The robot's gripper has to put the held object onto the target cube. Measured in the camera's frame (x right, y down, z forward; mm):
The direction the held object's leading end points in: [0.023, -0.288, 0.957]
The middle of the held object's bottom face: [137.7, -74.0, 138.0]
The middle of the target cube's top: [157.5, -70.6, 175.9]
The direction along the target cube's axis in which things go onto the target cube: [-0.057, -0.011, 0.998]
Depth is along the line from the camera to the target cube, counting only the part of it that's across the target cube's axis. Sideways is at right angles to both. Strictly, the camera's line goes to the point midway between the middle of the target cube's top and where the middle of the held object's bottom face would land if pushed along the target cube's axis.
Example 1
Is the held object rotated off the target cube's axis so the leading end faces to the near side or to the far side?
far side
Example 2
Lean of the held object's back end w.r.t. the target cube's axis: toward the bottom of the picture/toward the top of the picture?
down
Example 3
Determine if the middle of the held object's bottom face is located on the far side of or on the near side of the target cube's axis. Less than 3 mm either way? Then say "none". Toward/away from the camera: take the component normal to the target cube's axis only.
near side
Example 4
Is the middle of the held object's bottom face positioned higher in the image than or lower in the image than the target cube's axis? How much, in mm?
higher, 12.5 mm
